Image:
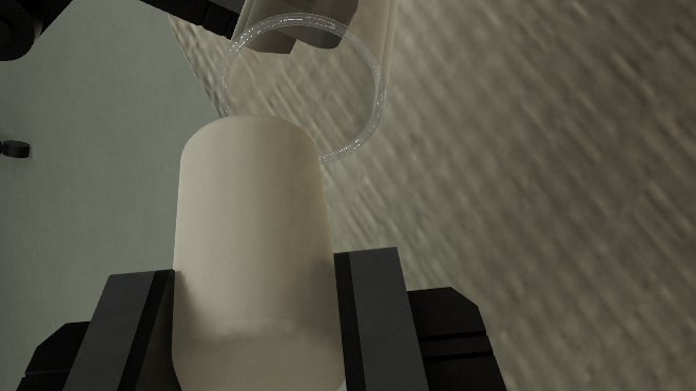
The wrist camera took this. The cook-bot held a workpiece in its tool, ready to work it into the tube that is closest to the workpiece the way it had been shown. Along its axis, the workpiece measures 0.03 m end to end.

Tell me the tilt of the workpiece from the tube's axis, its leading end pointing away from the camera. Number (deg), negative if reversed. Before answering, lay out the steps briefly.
Leading end at [249, 154]
30 mm back along its center line: [258, 378]
If it were straight, that would be at [202, 314]
The difference has a component of 60.0 px away from the camera
At about 7.31 px/mm, that's 60.0 / 7.31 = 8.2 mm
Its tail end leans asin(8.2 / 30) = 16° that way, so its leading end points towards the camera
So: -16
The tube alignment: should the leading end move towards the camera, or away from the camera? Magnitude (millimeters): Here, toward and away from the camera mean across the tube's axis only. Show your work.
Leading end at [249, 154], tube at [300, 94]
Gap along the axis ≈ 4.4 mm
Pushed straight in, it lands at [255, 135]
Its miss has a component of 51.0 px away from the camera
Scale that way ≈ 7.16 px/mm
Offset = 51.0 / 7.16 = 7.1 mm
So: 7.1 mm towards
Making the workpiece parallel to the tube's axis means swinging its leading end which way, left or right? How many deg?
14 degrees right
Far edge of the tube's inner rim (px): [283, 155]
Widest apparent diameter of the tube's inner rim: 149 px
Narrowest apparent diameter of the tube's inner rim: 130 px
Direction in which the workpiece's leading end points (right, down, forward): [-0.02, -0.81, 0.59]
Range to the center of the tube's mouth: 14.3 cm
